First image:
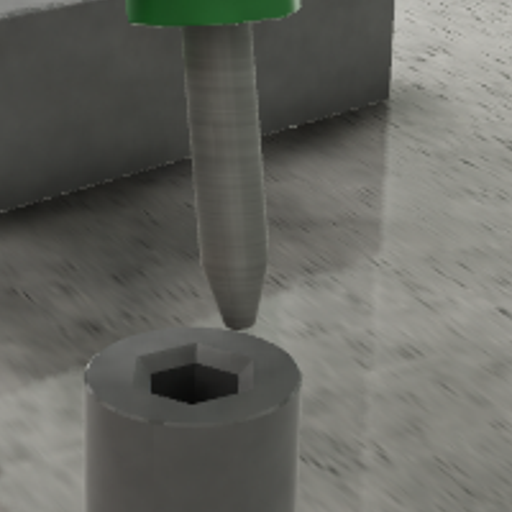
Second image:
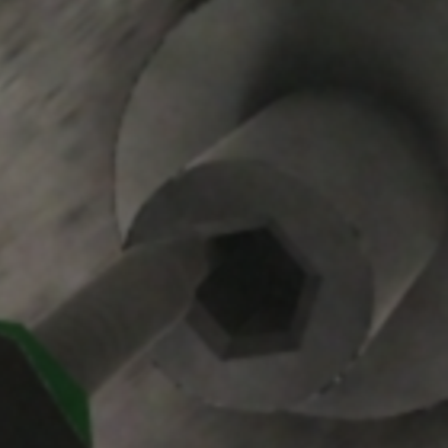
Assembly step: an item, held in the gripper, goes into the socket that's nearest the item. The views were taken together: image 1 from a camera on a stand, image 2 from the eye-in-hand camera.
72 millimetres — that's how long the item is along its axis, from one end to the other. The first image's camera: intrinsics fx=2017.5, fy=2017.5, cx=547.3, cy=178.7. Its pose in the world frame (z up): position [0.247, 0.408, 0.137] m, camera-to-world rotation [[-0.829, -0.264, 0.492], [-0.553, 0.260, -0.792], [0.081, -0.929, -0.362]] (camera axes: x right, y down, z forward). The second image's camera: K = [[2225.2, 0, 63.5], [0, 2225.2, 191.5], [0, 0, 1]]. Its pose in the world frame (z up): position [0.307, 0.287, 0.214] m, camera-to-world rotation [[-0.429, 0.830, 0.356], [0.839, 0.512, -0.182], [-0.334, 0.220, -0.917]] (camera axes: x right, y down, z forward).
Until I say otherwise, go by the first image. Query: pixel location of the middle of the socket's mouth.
[193, 373]
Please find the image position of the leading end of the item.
[240, 326]
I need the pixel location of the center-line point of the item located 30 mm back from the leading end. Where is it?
[216, 37]
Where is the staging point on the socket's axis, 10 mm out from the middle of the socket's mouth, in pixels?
[195, 284]
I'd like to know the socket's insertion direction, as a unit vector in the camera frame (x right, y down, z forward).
[-0.08, 0.93, 0.36]
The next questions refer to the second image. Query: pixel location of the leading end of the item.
[191, 251]
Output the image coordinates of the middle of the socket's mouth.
[244, 288]
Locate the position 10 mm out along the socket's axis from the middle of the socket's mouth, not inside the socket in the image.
[211, 320]
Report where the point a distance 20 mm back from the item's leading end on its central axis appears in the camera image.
[75, 350]
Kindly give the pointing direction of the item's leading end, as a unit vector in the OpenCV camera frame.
[0.48, -0.35, 0.80]
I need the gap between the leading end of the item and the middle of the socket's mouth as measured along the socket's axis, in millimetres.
4.2 mm
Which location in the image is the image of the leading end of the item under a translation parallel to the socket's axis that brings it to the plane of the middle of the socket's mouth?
[205, 239]
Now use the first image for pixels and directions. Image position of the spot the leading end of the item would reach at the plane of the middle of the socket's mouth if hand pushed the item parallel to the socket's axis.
[239, 363]
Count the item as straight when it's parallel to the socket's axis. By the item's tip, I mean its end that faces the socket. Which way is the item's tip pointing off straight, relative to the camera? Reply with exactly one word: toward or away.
toward
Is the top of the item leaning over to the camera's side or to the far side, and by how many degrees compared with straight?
To the far side, 11 degrees.
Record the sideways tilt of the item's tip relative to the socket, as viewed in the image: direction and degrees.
Right, 6°
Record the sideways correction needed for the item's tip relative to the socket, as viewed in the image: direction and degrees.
Left, 6°
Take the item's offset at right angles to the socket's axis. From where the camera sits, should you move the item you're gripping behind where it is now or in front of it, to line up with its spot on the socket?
In front
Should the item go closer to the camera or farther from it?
Closer
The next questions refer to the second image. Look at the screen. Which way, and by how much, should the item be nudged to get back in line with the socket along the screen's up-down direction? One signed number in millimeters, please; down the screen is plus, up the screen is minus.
+3.9 mm
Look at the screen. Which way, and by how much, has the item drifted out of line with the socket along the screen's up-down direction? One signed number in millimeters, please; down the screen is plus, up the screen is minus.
-3.9 mm
